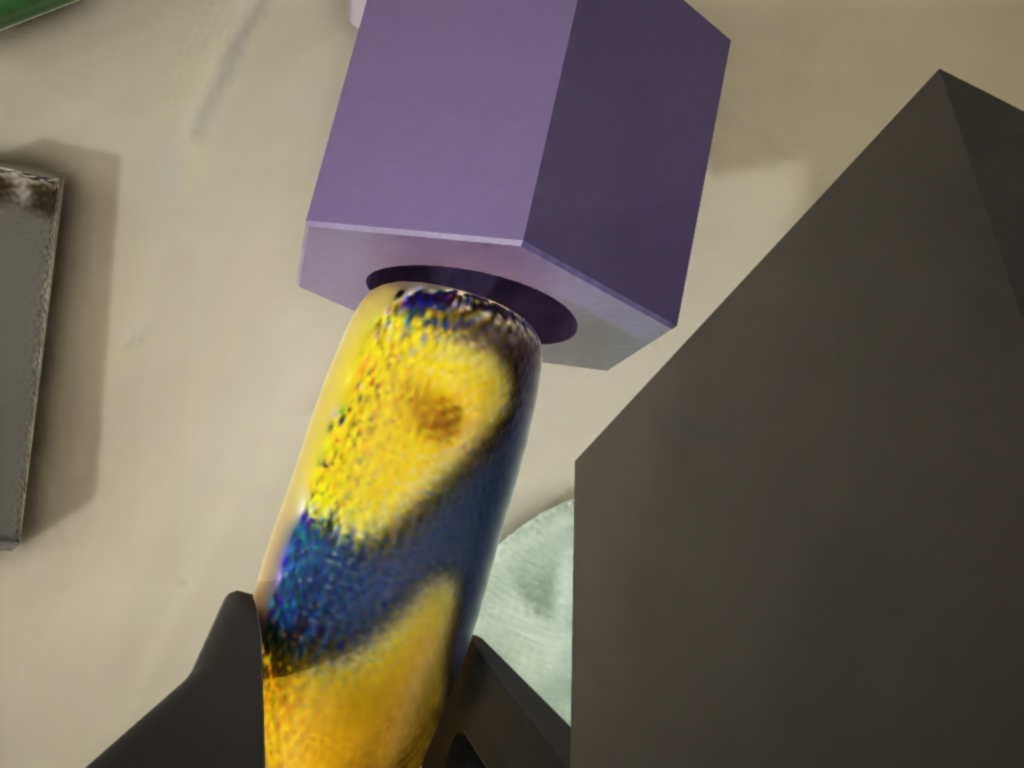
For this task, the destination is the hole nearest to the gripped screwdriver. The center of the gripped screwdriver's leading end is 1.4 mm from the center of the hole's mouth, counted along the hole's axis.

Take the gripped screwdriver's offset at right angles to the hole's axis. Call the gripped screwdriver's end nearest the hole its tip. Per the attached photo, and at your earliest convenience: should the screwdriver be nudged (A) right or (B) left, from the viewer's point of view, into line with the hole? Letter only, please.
A
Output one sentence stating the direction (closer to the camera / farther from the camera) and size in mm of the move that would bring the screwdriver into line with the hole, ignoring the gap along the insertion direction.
Move it 7.7 mm farther from the camera.
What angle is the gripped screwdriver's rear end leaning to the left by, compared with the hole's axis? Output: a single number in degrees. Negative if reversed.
3.7
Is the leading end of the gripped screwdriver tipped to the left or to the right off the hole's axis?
right
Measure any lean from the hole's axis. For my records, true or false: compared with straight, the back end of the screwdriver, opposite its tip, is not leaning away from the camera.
False
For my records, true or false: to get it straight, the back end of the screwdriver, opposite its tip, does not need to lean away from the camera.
True
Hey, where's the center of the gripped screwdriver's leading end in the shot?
[464, 297]
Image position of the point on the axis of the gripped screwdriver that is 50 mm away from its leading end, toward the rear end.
[360, 637]
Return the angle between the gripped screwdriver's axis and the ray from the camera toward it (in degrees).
80.7°
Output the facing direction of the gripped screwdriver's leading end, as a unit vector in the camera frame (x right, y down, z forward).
[0.28, -0.95, 0.10]
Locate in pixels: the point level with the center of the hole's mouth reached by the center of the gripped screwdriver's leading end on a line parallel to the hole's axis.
[466, 288]
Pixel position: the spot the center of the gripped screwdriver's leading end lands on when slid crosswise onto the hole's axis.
[472, 315]
